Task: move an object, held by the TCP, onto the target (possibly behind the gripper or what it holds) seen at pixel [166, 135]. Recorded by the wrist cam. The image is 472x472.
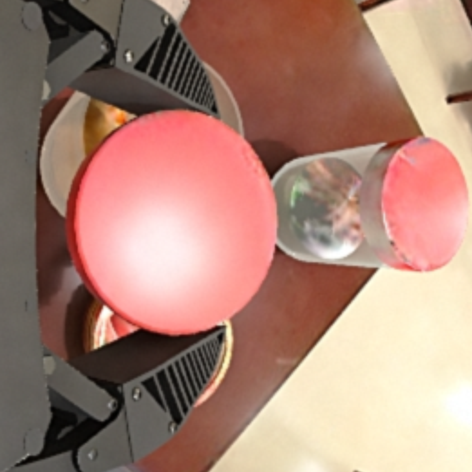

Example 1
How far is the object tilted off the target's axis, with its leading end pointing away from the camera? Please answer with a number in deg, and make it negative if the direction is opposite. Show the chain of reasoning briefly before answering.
Leading end at (167, 221)
10 mm back along its center line: (177, 221)
If it were straight, that would be at (177, 221)
The difference has a component of 0.1 px farther from the camera
At about 2.82 px/mm, that's 0.1 / 2.82 = 0.0 mm
Its rear end leans asin(0.0 / 10) = 0° that way
So: 0
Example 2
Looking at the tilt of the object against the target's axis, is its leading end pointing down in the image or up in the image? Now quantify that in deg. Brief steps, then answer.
Leading end at (167, 221)
10 mm back along its center line: (177, 221)
If it were straight, that would be at (177, 221)
The difference has a component of 0.1 px down in the image
At about 3.09 px/mm, that's 0.1 / 3.09 = 0.0 mm
Its rear end leans asin(0.0 / 10) = 0° that way
So: 0 deg
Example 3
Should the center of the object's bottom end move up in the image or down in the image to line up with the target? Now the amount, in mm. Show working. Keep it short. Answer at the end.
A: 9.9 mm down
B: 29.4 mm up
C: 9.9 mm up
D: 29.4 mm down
Leading end at (167, 221), target at (166, 135)
Gap along the axis ≈ 4.6 mm
Pushed straight on, it lands at (163, 221)
Its miss has a component of 84.2 px down in the image
Scale that way ≈ 2.86 px/mm
Offset = 84.2 / 2.86 = 29.4 mm
So: B
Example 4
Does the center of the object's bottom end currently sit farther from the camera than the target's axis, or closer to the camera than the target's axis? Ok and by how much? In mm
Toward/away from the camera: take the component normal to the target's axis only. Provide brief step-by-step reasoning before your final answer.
Leading end at (167, 221), target at (166, 135)
Gap along the axis ≈ 4.6 mm
Pushed straight on, it lands at (163, 221)
Its miss has a component of 20.7 px closer to the camera
Scale that way ≈ 2.61 px/mm
Offset = 20.7 / 2.61 = 7.9 mm
So: Closer, 7.9 mm
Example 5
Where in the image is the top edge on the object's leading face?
(146, 117)
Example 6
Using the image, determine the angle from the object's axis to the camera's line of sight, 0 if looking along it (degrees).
20 deg
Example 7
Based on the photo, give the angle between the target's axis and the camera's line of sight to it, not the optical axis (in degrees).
22 deg
